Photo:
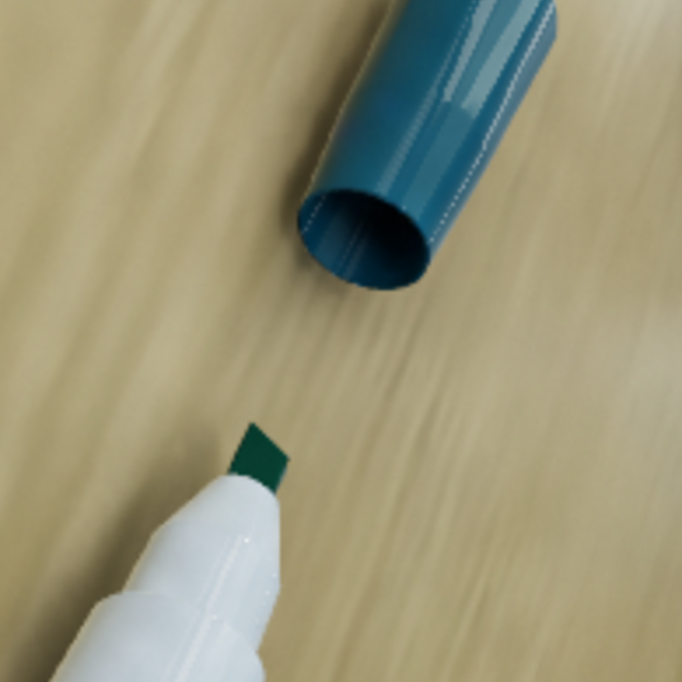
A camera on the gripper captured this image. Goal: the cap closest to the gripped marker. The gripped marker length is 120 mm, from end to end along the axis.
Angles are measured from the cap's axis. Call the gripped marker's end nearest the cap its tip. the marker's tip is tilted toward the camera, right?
no
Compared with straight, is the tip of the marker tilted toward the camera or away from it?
The tip is tilted 5° away from the camera.
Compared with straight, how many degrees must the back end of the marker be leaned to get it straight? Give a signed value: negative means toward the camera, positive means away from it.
+5°
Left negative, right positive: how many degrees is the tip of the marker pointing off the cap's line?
-2°
